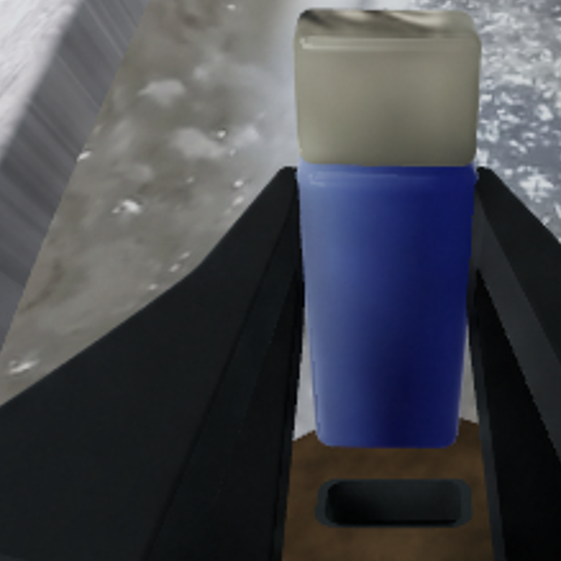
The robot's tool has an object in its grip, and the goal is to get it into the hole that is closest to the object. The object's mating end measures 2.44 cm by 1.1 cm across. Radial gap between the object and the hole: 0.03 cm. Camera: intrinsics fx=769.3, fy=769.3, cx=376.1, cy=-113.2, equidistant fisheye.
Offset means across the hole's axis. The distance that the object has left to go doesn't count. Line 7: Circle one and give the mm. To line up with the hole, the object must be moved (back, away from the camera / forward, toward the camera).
Forward, toward the camera, 3 mm

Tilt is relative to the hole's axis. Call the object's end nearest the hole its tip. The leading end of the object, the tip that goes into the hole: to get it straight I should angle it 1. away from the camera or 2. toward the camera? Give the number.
2

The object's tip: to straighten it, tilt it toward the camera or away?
Toward, by 9°.

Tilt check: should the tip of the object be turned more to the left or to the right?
right

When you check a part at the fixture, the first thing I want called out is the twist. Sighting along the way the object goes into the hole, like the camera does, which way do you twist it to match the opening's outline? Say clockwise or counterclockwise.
clockwise

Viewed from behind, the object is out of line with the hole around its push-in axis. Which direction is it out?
Counterclockwise
